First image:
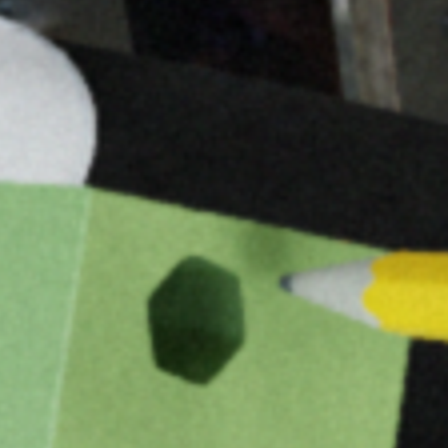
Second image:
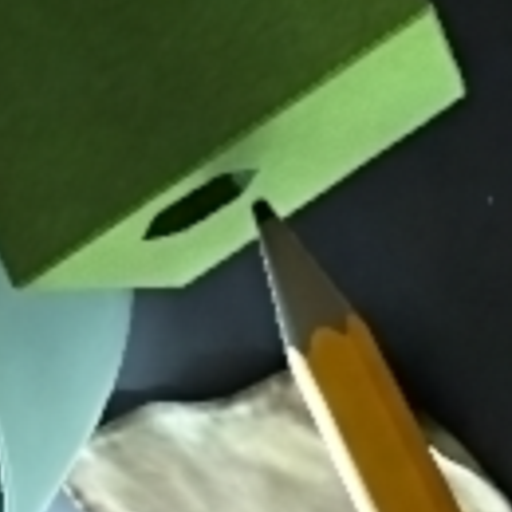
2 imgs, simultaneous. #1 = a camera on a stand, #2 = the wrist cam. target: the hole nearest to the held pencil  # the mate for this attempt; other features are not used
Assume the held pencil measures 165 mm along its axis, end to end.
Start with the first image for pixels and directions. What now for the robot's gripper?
Swing the held pencil's rear end 4 deg away from the viewer, pivoting on its leading end. Move the held pencil 5 mm toward the bottom of the picture and 6 mm toward the viewer. Then guide it straight in.
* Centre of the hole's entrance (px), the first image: (197, 320)
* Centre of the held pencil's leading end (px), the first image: (282, 282)
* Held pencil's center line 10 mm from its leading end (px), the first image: (359, 289)
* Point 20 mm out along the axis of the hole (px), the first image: (357, 350)
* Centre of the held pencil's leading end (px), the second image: (257, 200)
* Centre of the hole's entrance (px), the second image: (201, 204)
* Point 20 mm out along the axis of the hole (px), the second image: (298, 376)
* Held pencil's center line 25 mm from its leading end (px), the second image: (378, 447)
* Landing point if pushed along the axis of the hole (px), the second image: (235, 164)
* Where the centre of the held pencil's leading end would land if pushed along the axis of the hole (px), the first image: (251, 278)
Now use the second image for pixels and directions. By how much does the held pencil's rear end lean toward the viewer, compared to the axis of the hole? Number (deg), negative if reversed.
+1
